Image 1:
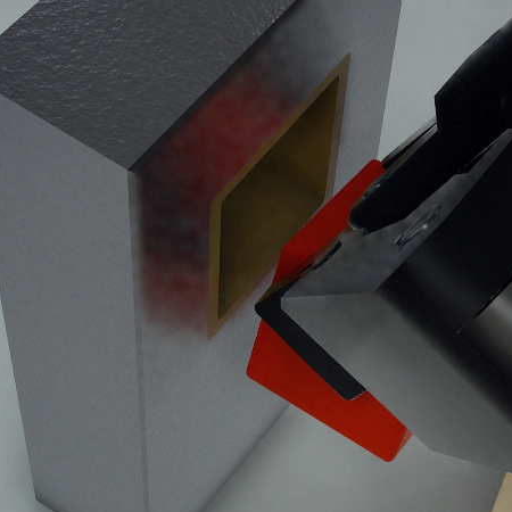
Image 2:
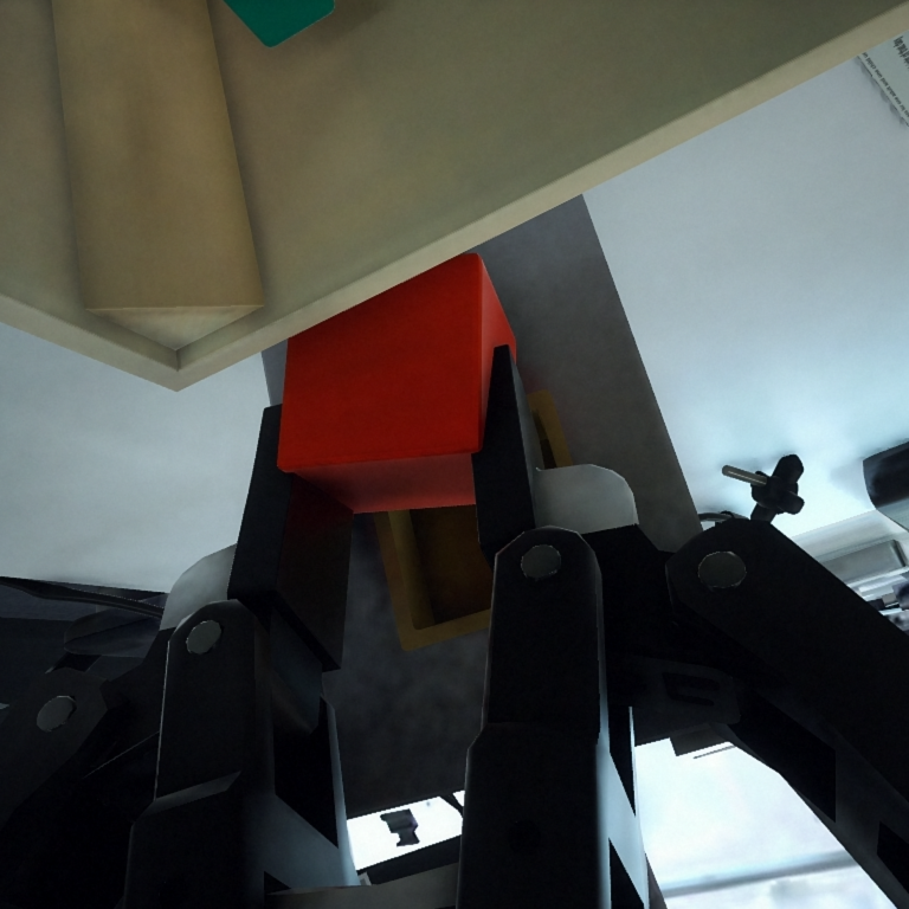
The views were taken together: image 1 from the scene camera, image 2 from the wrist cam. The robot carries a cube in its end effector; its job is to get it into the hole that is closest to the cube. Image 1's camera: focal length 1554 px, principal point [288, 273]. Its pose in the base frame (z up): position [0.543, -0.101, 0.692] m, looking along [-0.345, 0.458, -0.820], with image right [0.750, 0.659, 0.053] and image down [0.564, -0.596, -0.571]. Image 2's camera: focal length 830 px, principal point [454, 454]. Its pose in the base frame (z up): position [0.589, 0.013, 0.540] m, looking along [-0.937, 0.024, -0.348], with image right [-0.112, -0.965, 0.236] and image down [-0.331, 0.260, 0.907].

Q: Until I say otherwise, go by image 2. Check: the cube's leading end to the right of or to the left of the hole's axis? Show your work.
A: Leading end at [433, 425], hole at [478, 516]
Gap along the axis ≈ 5.1 mm
Pushed straight in, it lands at [440, 434]
Its miss has a component of 37.0 px left
Scale that way ≈ 5.6 px/mm
Offset = 37.0 / 5.6 = 6.6 mm
Answer: Left

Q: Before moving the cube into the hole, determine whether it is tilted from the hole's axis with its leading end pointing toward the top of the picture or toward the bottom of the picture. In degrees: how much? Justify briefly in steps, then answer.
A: Leading end at [433, 425]
20 mm back along its center line: [397, 378]
If it were straight, that would be at [401, 381]
The difference has a component of 3.6 px toward the top of the picture
At about 6.15 px/mm, that's 3.6 / 6.15 = 0.6 mm
Its rear end leans asin(0.6 / 20) = 2° that way, so its leading end points toward the bottom of the picture
Answer: Down, 2°

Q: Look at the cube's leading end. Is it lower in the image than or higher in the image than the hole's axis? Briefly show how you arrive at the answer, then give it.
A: Leading end at [433, 425], hole at [478, 516]
Gap along the axis ≈ 5.1 mm
Pushed straight in, it lands at [440, 434]
Its miss has a component of 83.7 px toward the top of the picture
Scale that way ≈ 5.49 px/mm
Offset = 83.7 / 5.49 = 15.2 mm
Answer: Higher

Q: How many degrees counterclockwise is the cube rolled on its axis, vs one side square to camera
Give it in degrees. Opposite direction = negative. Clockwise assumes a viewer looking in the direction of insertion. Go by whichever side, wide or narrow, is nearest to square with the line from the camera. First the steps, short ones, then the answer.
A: Across its leading end, its midline runs from [353, 432] to [518, 418]
Square to the camera, that would run from [366, 477] to [501, 373]
So it's rolled about 36° clockwise
Answer: -36

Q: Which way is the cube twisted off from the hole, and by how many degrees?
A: Clockwise, 14°

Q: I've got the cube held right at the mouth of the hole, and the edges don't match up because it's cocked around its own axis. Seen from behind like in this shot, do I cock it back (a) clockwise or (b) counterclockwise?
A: b
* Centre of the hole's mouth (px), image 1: [277, 200]
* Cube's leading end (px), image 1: [307, 265]
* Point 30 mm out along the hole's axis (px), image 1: [441, 296]
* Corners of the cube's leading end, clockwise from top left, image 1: [280, 244], [373, 155], [330, 284], [241, 376]
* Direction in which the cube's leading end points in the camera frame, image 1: [-0.83, -0.50, 0.25]
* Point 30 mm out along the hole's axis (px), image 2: [435, 466]
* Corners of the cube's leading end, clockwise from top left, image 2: [358, 354], [516, 337], [519, 504], [349, 515]
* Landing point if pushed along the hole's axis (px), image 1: [282, 250]
